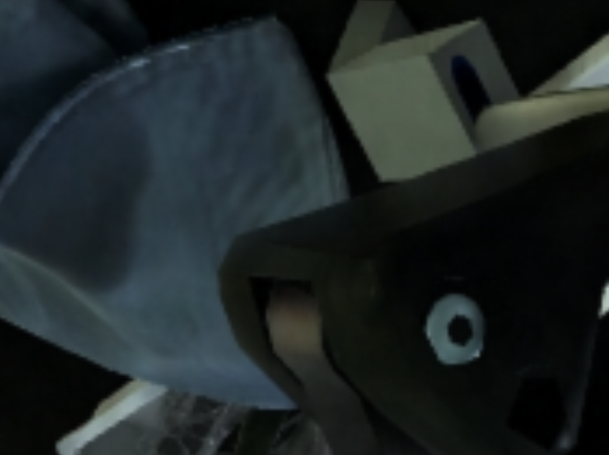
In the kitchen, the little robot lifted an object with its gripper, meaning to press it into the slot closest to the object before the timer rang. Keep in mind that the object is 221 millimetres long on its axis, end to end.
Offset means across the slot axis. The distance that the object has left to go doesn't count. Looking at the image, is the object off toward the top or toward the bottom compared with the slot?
It's off toward the bottom of the image.
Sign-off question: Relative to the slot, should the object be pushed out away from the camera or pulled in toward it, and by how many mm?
Out away from the camera, 4.7 mm
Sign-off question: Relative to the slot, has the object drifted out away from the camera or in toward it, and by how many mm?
In toward the camera, 4.7 mm
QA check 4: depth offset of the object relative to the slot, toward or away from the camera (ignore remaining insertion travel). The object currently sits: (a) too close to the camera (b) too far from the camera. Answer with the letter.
a
